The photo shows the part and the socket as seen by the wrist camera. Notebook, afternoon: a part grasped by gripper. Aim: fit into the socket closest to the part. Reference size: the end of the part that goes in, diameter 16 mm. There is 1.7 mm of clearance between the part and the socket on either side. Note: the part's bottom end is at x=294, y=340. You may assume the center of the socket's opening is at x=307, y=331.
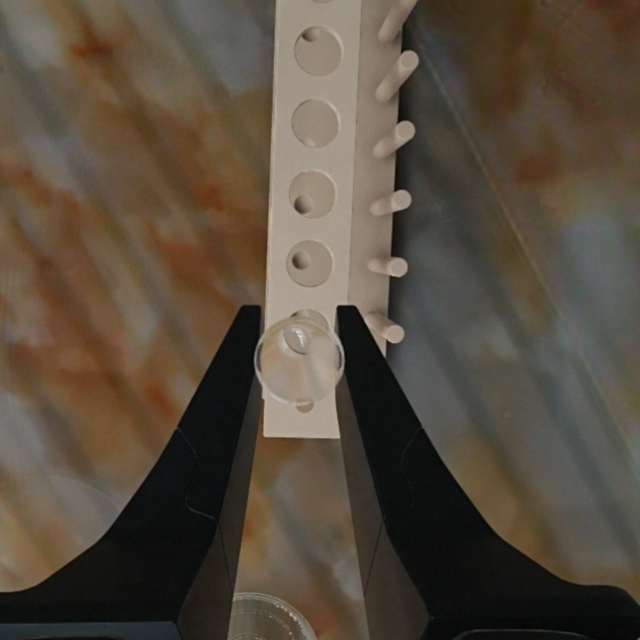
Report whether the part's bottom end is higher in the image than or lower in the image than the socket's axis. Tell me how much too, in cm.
Lower, 0.33 cm

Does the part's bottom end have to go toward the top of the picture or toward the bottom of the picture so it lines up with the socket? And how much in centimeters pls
Up, 0.33 cm

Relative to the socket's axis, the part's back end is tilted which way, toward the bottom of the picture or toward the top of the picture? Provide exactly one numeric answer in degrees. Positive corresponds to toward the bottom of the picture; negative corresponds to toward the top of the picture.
-6

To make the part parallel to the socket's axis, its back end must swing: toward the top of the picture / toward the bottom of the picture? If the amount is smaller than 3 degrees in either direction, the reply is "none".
Down
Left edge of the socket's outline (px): x=284, y=332
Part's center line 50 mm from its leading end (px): x=295, y=343
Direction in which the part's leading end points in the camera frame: [-0.04, 0.01, 1.00]
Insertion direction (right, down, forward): [-0.07, -0.10, 0.99]
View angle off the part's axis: 1 degree

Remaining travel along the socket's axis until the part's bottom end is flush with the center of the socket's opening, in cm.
Hard to tell from nearly end-on: roughly 0.00 to 2.10 cm. A side view would settle it.
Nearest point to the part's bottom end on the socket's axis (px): x=307, y=332
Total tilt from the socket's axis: 6 degrees
